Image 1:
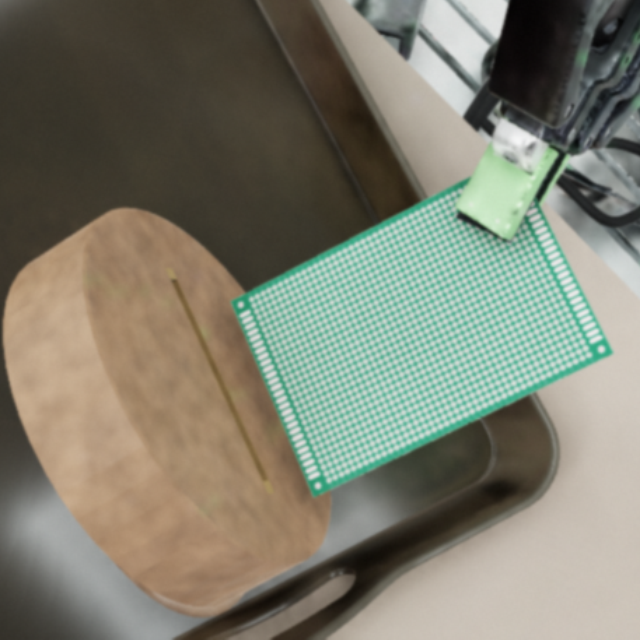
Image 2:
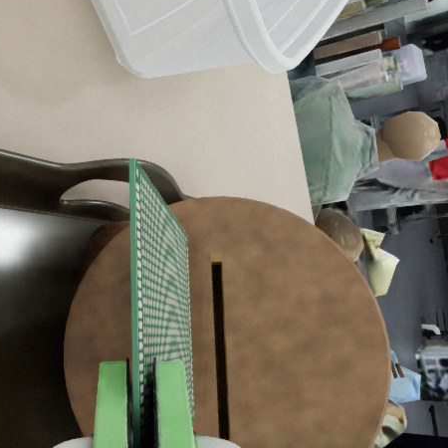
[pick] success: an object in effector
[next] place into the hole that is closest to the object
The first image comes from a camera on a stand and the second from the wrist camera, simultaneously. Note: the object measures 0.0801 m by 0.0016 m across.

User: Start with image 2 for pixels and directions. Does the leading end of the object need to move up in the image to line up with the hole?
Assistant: No
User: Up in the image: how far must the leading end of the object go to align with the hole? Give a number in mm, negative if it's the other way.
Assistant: -13.3
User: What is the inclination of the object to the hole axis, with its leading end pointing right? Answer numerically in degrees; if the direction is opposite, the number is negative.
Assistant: 5.4
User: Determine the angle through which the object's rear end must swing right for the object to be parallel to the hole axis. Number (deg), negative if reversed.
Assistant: 5.4
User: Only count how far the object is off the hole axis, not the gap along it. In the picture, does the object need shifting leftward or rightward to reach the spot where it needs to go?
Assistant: It needs shifting rightward.
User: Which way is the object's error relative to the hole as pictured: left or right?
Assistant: Left
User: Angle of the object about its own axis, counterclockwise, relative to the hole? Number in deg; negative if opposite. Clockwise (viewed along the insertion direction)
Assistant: 0.2
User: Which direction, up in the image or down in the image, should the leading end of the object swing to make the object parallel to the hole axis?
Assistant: Up
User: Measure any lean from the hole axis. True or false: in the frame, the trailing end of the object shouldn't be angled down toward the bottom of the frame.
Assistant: False
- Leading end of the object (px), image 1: [271, 397]
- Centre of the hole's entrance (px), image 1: [218, 377]
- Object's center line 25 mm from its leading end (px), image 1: [329, 368]
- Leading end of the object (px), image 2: [189, 324]
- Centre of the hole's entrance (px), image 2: [220, 354]
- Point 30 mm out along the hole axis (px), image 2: [223, 359]
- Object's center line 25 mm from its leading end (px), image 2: [182, 323]
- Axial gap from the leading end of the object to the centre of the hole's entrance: 9.9 mm
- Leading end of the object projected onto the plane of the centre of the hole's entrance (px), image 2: [189, 323]
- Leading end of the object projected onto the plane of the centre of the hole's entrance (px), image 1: [250, 409]
